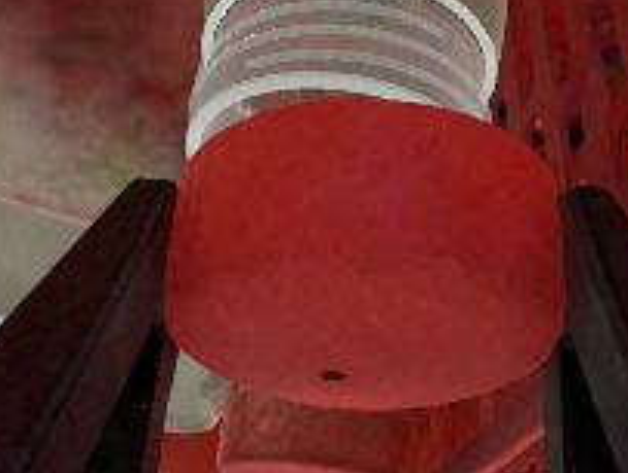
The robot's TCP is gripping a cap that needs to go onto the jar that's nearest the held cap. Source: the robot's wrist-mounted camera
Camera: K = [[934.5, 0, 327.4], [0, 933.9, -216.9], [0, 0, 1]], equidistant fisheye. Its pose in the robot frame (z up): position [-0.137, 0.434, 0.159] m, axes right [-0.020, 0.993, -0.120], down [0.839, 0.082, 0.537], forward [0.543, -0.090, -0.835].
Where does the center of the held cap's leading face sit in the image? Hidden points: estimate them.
(367, 214)
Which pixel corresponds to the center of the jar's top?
(332, 173)
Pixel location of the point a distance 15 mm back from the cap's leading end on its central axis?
(362, 331)
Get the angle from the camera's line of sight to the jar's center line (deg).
57 degrees
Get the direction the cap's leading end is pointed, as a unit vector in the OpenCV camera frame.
[0.06, -0.52, 0.85]
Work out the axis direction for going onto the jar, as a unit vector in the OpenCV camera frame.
[0.12, -0.54, 0.83]
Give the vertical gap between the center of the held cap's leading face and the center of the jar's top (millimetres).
4 mm
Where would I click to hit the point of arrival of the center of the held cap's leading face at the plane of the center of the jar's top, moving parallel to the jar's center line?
(370, 185)
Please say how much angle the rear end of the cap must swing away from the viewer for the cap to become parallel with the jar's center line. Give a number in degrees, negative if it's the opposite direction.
2
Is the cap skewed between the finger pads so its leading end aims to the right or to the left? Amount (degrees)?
0 degrees
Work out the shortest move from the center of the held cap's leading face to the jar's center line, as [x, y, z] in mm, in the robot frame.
[-1.8, -4.4, 0.0]
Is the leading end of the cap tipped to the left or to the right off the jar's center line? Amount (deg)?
Left, 3 degrees
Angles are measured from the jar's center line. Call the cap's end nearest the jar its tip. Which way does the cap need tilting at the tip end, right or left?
Right
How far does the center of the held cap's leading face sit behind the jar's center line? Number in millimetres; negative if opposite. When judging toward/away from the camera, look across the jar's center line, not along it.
2
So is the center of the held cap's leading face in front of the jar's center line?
No
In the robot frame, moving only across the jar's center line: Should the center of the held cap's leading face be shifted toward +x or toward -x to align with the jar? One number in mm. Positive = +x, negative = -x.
-2
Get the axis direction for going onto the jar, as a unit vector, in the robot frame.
[0.00, 0.00, -1.00]
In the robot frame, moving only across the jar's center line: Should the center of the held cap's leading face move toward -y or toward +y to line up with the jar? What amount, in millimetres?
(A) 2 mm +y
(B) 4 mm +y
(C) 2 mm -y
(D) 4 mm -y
D
